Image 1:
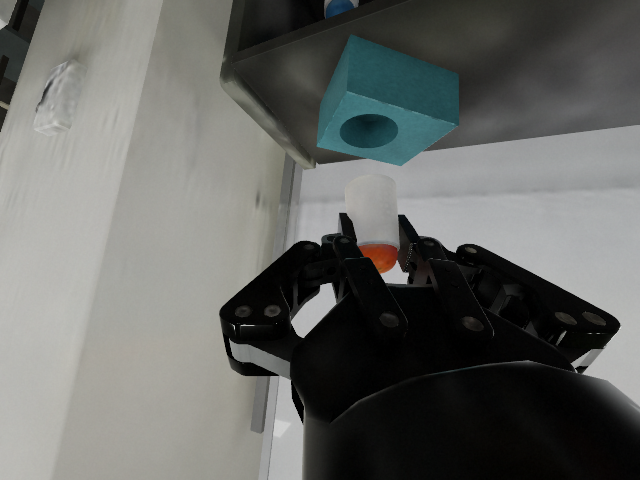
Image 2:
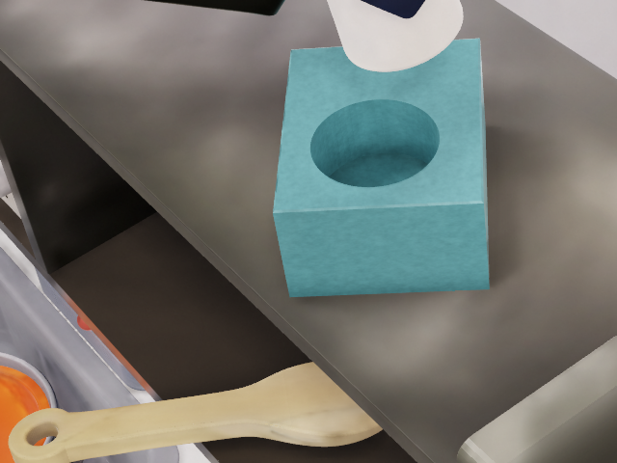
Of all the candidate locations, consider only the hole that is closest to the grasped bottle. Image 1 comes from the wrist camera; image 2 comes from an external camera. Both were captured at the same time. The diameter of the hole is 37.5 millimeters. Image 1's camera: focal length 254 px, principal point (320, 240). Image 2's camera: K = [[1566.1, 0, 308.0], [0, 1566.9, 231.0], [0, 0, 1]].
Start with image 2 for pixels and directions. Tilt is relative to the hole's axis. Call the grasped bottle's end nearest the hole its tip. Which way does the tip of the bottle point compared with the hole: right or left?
Right
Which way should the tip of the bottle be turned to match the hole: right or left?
Left
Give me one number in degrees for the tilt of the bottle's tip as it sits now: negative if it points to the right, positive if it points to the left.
-12°
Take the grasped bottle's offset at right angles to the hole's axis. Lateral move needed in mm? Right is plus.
-12 mm
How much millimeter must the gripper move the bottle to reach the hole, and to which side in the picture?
12 mm to the left
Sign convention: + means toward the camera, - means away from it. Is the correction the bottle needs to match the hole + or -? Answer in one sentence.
The correction is +.
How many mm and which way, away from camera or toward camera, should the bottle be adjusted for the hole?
8 mm toward the camera.
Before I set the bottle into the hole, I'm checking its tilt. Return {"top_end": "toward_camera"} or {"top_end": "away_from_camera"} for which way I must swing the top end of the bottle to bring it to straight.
{"top_end": "toward_camera"}
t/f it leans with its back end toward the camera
false
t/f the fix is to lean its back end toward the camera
true
